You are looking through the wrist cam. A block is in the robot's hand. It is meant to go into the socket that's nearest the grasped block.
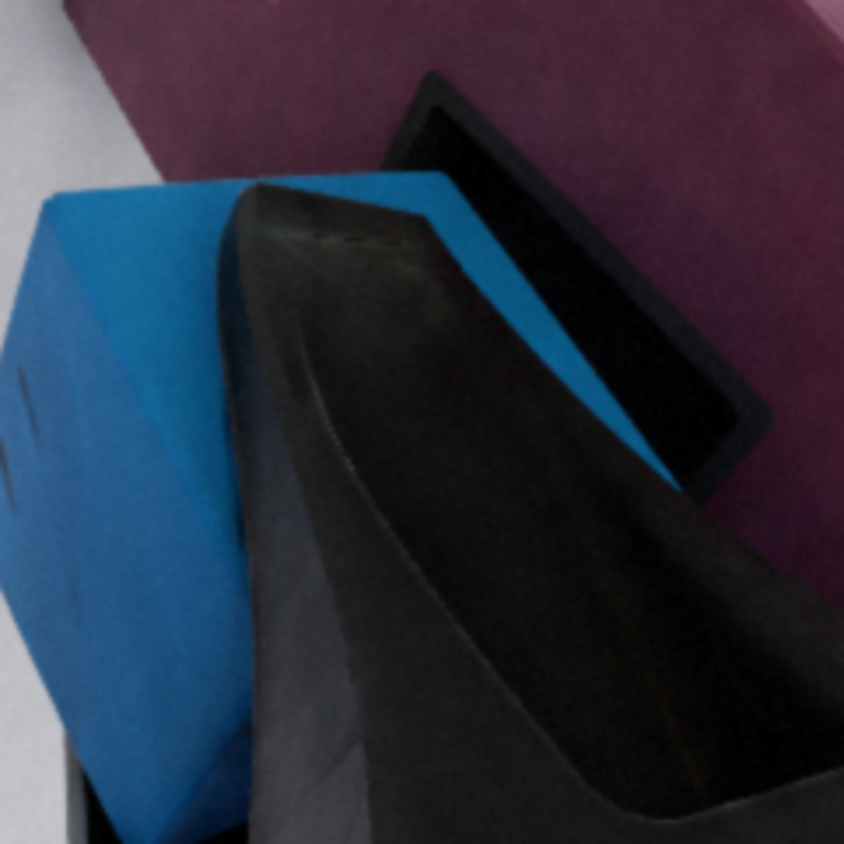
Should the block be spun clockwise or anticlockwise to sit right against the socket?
anticlockwise

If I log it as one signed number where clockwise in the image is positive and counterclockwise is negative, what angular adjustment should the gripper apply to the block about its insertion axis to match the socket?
-4°

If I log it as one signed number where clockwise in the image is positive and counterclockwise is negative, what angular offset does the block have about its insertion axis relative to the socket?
4°

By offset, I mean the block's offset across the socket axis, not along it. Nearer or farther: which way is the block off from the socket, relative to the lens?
Farther

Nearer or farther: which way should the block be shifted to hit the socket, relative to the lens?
Nearer

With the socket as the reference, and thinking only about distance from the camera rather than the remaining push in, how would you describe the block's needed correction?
Closer to the camera

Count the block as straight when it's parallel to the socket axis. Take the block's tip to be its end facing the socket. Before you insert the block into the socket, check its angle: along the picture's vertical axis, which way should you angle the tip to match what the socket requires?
Up

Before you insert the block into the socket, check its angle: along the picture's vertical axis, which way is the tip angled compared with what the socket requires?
Down

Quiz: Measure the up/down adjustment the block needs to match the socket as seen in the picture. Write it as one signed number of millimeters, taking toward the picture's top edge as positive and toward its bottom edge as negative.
+5 mm

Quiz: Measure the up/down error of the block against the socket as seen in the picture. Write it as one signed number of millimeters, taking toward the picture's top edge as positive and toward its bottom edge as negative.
-5 mm

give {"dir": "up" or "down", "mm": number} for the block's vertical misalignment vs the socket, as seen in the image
{"dir": "down", "mm": 5}
